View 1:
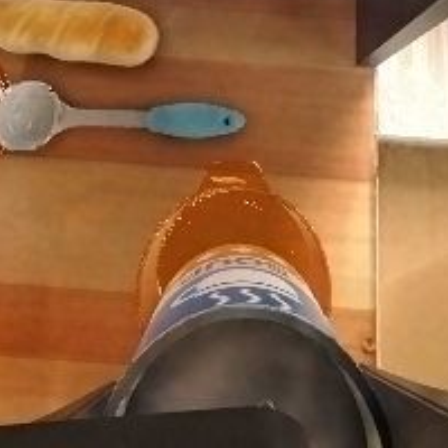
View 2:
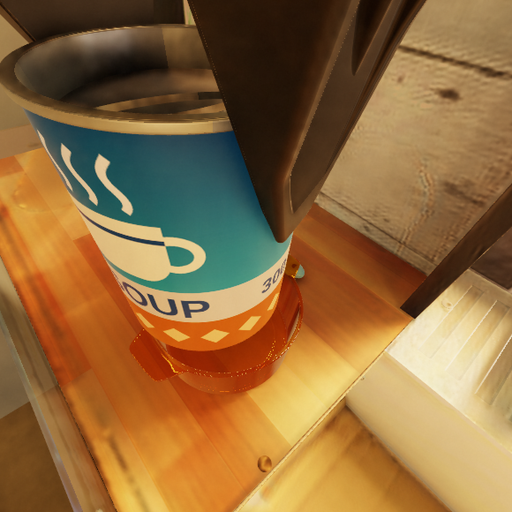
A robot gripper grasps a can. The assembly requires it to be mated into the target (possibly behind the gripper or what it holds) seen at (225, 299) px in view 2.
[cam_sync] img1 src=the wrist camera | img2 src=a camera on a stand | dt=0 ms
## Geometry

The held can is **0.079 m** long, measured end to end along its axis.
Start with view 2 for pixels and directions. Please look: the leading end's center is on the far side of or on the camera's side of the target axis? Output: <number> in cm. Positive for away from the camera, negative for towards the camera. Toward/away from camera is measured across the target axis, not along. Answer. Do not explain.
-0.69

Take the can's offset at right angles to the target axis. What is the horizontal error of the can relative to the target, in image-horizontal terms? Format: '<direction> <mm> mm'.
left 8.0 mm

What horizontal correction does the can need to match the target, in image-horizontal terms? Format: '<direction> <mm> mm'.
right 8.0 mm
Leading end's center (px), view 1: [237, 340]
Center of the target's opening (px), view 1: [234, 289]
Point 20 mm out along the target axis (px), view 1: [234, 305]
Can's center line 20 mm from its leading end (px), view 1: [238, 364]
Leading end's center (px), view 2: [207, 284]
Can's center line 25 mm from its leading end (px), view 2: [201, 243]
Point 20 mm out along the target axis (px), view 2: [223, 275]
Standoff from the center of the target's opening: 2.29 cm
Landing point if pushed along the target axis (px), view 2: [211, 311]
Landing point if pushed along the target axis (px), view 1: [236, 317]
